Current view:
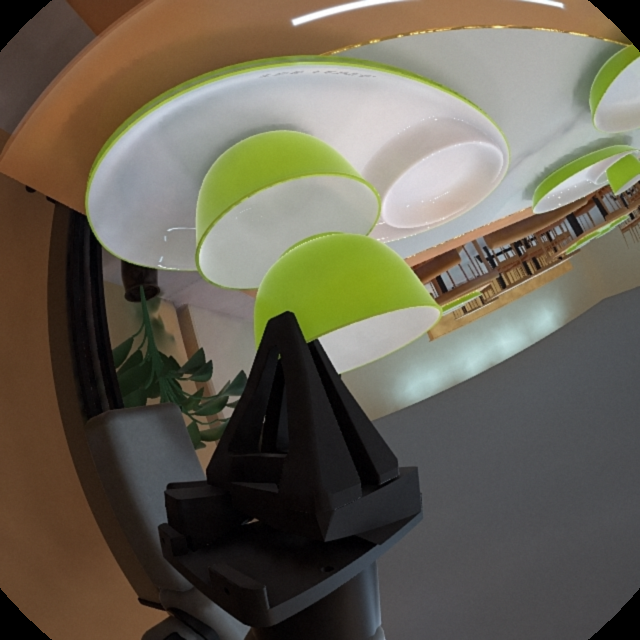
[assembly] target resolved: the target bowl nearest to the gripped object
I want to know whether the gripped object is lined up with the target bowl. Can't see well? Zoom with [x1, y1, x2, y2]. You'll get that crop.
[90, 150, 450, 510]
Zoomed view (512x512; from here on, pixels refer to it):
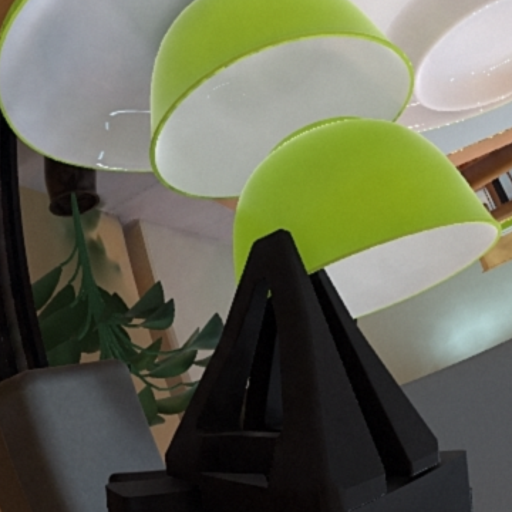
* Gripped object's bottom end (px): [324, 159]
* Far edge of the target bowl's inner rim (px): [309, 176]
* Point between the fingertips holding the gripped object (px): [279, 237]
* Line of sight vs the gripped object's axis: 58.9°
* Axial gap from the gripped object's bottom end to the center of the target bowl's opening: 5.3 mm
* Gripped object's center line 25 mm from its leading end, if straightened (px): [344, 206]
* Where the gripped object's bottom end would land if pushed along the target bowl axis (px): [320, 149]
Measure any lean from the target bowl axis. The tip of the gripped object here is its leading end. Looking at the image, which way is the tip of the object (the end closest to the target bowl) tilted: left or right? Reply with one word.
right
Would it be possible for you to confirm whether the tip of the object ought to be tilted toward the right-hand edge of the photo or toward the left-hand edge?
It ought to be tilted toward the left-hand edge.
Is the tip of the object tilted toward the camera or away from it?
away
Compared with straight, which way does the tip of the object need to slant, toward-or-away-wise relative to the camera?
Toward the camera
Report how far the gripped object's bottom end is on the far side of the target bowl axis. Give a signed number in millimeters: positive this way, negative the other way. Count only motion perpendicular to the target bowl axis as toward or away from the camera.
27.8
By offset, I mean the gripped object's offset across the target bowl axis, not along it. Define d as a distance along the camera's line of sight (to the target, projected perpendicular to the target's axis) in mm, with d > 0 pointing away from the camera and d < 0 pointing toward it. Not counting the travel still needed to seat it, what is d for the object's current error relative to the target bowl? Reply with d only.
27.8
